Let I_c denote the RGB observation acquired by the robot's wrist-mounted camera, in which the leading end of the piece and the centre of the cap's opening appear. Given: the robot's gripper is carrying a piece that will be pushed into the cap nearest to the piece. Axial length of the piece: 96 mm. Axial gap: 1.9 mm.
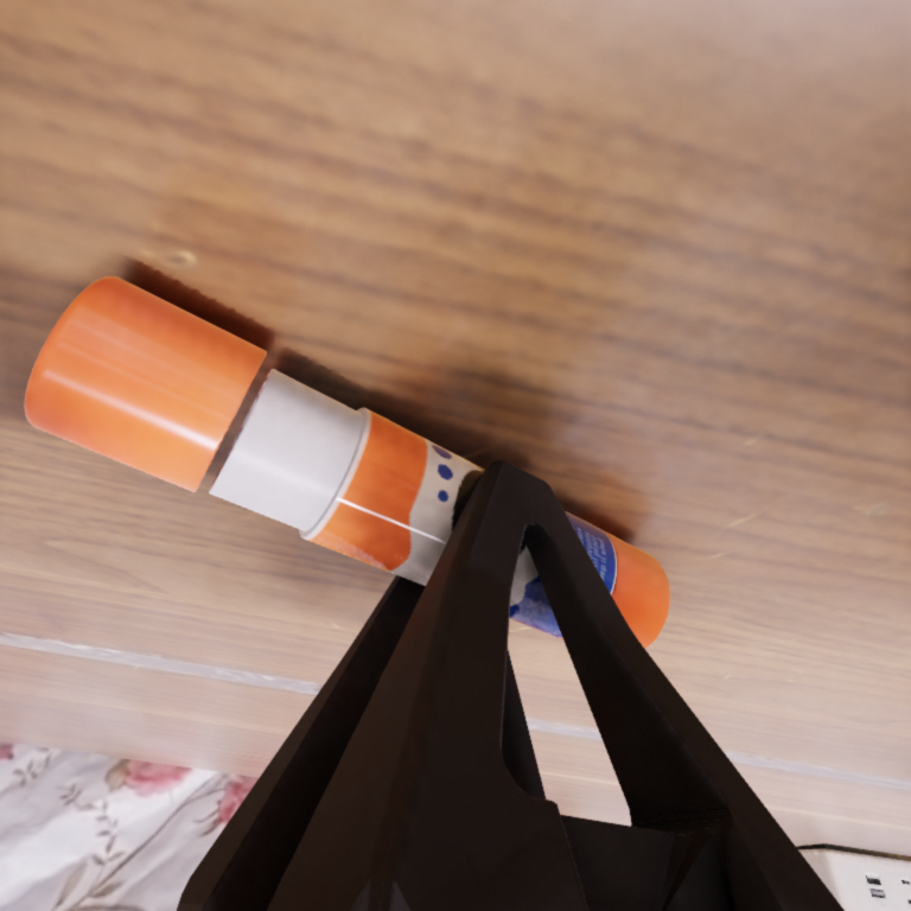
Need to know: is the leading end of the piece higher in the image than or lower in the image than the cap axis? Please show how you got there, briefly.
Leading end at [240, 429], cap at [232, 420]
Gap along the axis ≈ 1.9 mm
Pushed straight in, it lands at [230, 424]
Its miss has a component of 4.3 px down in the image
Scale that way ≈ 5.78 px/mm
Offset = 4.3 / 5.78 = 0.7 mm
=> Lower

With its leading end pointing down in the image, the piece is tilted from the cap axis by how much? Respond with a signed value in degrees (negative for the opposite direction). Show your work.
Leading end at [240, 429]
50 mm back along its center line: [471, 534]
If it were straight, that would be at [472, 533]
The difference has a component of 0.4 px down in the image
At about 4.76 px/mm, that's 0.4 / 4.76 = 0.1 mm
Its rear end leans asin(0.1 / 50) = 0° that way
=> 0
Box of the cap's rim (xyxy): [198, 356, 264, 487]
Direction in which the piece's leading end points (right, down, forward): [-0.82, -0.42, -0.38]
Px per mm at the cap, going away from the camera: 0.0
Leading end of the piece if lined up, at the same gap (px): [242, 425]
